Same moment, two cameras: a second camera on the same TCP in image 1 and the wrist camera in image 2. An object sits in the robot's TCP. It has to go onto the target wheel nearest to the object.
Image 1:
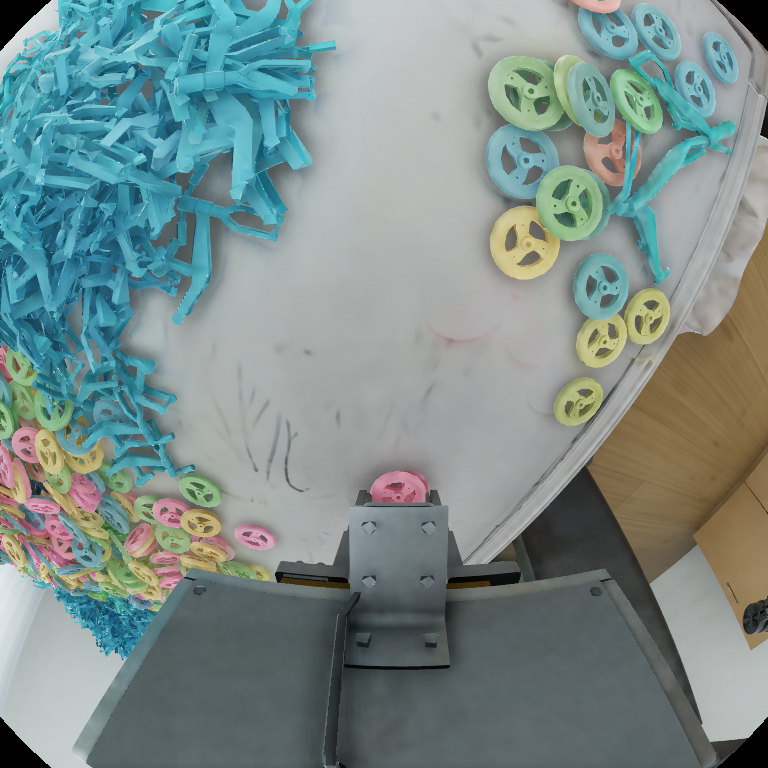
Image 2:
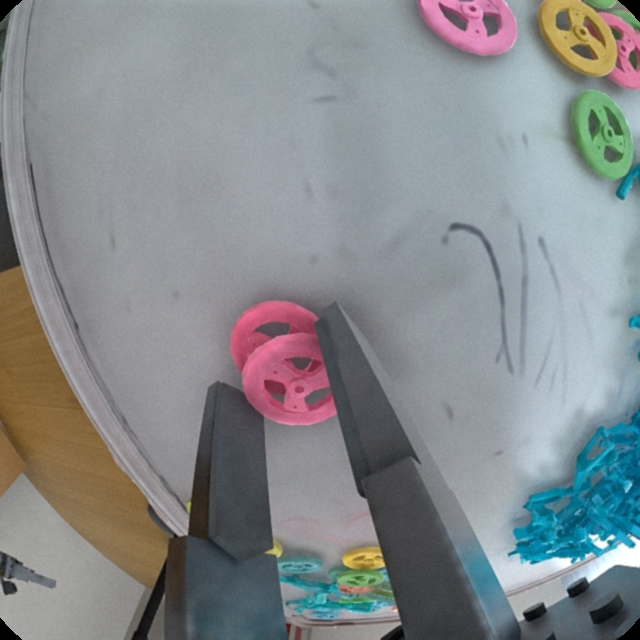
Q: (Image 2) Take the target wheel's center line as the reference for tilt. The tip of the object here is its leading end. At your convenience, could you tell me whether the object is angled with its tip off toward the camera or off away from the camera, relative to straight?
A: Toward
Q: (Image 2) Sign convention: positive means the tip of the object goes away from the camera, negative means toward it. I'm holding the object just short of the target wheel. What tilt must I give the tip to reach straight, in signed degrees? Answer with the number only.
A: 3
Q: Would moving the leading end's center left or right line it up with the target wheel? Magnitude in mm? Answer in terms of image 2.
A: 7.5 mm left
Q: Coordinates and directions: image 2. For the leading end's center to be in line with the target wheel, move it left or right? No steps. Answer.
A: left
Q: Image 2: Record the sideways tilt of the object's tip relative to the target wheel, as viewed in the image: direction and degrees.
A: Left, 11°
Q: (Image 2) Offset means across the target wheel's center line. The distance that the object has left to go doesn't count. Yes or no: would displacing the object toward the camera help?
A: Yes
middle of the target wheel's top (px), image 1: (402, 492)
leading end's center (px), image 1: (398, 491)
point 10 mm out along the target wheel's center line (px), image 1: (404, 506)
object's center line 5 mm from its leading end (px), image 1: (398, 497)
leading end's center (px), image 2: (298, 377)
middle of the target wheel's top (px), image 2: (278, 355)
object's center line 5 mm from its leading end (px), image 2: (299, 389)
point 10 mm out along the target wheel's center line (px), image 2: (270, 373)
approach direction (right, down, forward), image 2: [0.08, -0.37, 0.93]
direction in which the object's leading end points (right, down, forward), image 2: [-0.08, -0.47, 0.88]
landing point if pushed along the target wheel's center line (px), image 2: (301, 368)
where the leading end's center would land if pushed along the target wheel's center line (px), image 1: (397, 485)
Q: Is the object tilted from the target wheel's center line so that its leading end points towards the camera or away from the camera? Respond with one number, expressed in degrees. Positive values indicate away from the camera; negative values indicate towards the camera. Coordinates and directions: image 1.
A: 11
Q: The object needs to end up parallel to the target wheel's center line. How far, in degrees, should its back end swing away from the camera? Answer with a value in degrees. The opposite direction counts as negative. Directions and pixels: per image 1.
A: 11
